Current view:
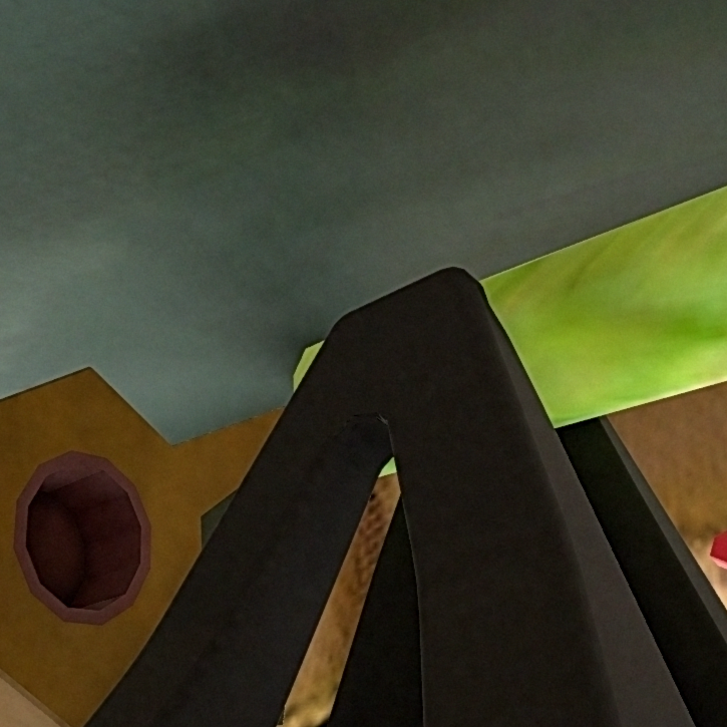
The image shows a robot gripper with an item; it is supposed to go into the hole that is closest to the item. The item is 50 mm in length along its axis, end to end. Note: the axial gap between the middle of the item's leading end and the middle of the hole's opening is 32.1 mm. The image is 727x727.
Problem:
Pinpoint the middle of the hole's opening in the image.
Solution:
x=86, y=535
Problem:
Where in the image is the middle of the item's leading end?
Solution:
x=335, y=411
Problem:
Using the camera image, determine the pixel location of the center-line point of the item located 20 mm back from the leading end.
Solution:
x=504, y=355
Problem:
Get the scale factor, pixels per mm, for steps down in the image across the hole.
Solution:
9.6
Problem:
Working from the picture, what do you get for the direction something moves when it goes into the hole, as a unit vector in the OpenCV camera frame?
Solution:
[-0.75, 0.39, 0.54]
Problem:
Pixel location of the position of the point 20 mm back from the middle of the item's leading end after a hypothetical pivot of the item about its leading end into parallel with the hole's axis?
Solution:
x=505, y=346
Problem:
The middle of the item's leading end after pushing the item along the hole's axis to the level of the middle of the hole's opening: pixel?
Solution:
x=122, y=493
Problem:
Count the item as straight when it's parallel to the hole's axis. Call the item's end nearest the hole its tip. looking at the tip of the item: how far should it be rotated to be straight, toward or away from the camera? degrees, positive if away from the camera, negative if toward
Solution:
-2.0°
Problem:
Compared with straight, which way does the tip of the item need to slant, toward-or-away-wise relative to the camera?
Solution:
Toward the camera
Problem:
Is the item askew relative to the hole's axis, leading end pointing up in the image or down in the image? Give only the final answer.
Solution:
Up
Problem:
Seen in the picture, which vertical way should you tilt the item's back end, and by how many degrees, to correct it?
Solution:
Up, 2.0°
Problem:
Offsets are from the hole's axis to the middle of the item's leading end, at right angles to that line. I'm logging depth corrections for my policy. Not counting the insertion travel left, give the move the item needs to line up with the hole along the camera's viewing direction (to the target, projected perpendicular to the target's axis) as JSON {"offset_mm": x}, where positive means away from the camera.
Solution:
{"offset_mm": -6.6}
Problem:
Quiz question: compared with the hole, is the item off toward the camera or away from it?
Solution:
Away from it
